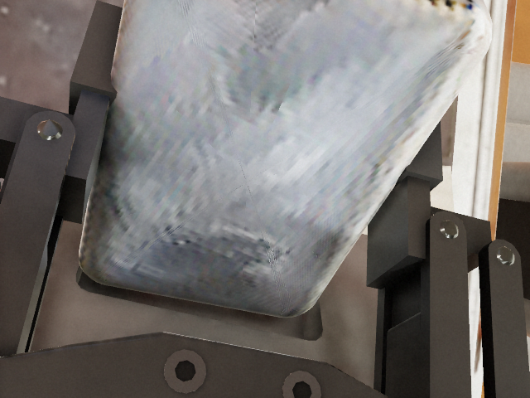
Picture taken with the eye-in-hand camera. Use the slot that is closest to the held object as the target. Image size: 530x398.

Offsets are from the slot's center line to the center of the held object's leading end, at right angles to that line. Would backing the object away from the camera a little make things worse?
No
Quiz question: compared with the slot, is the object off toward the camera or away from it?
Toward it
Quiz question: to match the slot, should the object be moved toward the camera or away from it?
Away from it
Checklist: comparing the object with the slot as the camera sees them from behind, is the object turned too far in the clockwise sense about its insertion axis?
No
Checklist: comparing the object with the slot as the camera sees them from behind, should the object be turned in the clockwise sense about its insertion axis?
Yes
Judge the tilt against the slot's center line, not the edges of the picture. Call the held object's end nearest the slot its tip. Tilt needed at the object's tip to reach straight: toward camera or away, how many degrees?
Toward, 13°
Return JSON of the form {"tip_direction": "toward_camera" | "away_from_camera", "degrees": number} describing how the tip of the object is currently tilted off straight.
{"tip_direction": "away_from_camera", "degrees": 13}
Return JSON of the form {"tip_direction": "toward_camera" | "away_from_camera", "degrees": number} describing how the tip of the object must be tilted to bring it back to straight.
{"tip_direction": "toward_camera", "degrees": 13}
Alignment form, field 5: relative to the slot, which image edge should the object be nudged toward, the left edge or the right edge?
Right edge
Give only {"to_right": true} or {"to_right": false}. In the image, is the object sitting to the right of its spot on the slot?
{"to_right": false}
